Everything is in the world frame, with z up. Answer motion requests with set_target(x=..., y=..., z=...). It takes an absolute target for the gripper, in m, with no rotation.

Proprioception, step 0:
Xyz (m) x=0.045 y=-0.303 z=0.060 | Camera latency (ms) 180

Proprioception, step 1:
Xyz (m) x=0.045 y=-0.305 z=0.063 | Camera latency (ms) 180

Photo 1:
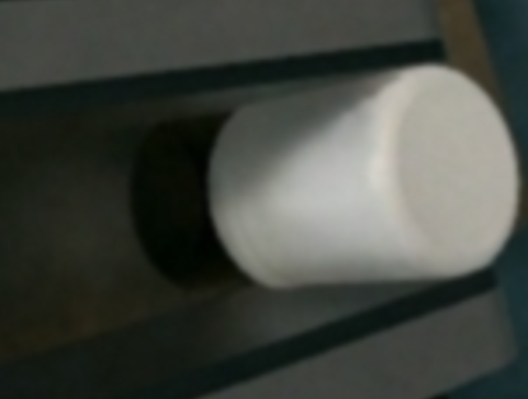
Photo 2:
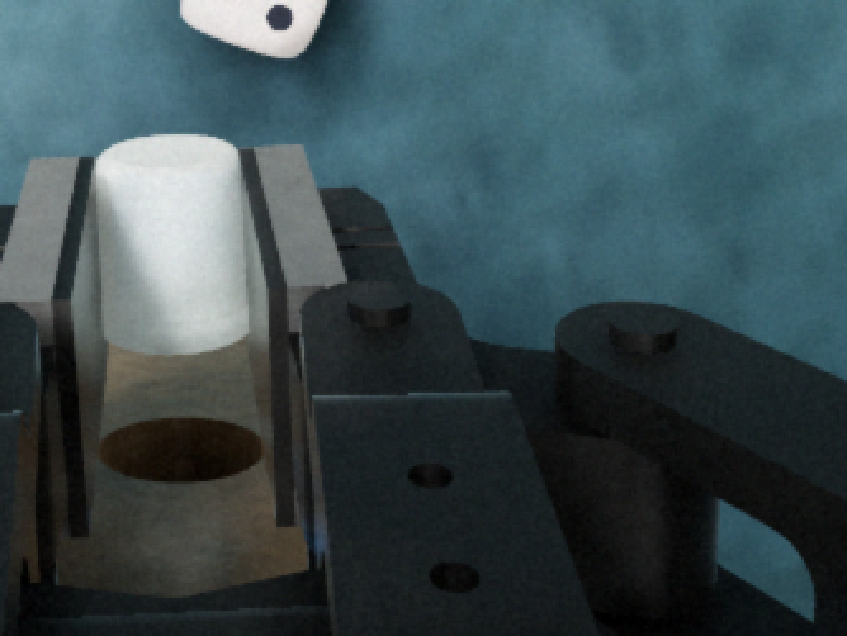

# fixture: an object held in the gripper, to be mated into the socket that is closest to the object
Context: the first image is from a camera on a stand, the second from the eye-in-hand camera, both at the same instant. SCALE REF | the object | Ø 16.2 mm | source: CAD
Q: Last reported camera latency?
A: 180 ms
